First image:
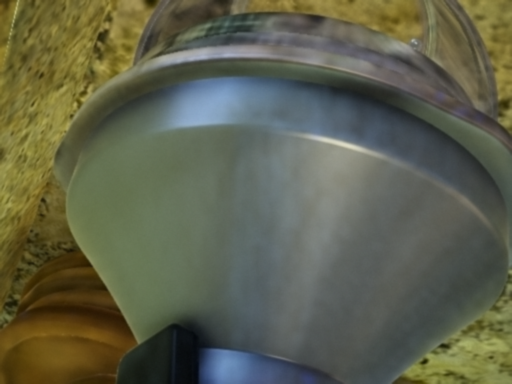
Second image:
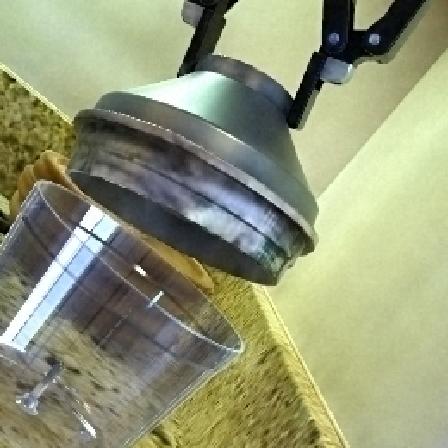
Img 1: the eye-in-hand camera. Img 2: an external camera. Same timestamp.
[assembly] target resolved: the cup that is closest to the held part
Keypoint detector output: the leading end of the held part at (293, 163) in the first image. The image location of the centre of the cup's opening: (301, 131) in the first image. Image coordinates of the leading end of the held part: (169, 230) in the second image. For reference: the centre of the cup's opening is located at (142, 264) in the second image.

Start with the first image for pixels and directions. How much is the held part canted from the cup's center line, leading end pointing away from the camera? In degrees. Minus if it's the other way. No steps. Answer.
-17.7

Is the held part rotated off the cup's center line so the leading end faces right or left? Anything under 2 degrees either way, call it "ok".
left

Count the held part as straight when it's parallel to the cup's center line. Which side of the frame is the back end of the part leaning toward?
Right
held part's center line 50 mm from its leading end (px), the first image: (269, 298)
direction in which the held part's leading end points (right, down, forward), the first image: [0.18, -0.80, 0.57]
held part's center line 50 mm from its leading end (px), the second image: (215, 145)
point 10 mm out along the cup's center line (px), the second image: (154, 249)
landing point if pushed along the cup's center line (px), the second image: (142, 264)
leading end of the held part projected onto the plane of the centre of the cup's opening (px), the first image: (302, 131)
